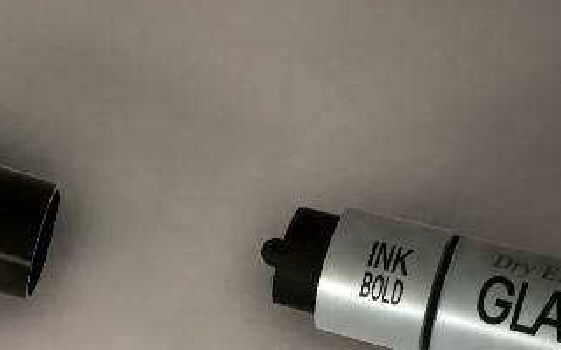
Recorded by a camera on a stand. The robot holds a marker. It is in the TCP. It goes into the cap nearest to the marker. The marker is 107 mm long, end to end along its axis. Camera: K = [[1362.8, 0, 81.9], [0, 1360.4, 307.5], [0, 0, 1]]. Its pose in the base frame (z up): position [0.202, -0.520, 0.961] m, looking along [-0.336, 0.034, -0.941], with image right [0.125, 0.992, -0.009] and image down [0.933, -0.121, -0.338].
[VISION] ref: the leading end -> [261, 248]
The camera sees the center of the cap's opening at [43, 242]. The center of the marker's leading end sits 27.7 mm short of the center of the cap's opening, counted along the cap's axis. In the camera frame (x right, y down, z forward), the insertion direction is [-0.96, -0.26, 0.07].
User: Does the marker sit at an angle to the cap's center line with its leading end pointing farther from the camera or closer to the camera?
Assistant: Farther
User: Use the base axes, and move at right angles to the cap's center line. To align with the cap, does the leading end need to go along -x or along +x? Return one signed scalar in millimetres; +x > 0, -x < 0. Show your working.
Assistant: Move down in the image ≈ 6.6 mm, along [0.85, -0.37, -0.38]
Move farther from the camera ≈ -0.1 mm, along [-0.36, 0.12, -0.93]
x: 6.6 × 0.85 + -0.1 × -0.36 = 5.6 mm
So: +5.6
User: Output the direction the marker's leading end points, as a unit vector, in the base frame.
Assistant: [-0.46, -0.86, -0.21]
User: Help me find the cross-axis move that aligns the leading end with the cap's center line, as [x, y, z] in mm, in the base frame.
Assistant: [5.7, -2.5, -2.4]
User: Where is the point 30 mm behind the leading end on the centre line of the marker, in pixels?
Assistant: [493, 308]
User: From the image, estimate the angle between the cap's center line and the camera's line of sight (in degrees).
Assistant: 84 degrees
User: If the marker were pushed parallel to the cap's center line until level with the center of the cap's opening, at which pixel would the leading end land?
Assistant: [57, 193]
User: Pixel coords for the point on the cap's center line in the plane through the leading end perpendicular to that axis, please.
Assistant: [247, 297]
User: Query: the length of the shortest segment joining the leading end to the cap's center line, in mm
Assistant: 6.6 mm
